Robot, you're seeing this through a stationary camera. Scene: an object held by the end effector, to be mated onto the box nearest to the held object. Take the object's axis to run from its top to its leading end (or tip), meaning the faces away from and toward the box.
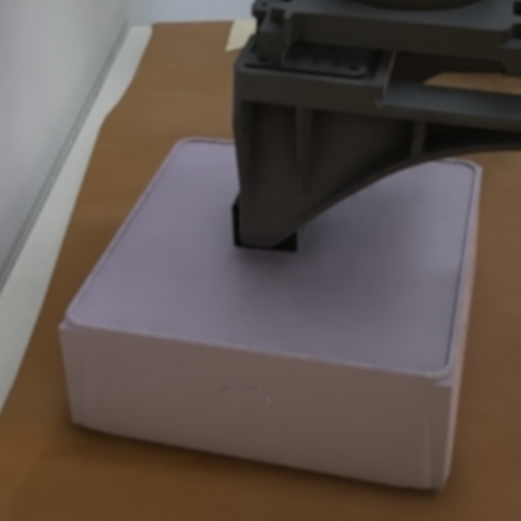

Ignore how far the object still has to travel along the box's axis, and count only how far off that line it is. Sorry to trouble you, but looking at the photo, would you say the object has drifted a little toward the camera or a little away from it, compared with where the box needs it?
away

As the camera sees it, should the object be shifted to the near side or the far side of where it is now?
the near side

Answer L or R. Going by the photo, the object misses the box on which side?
L
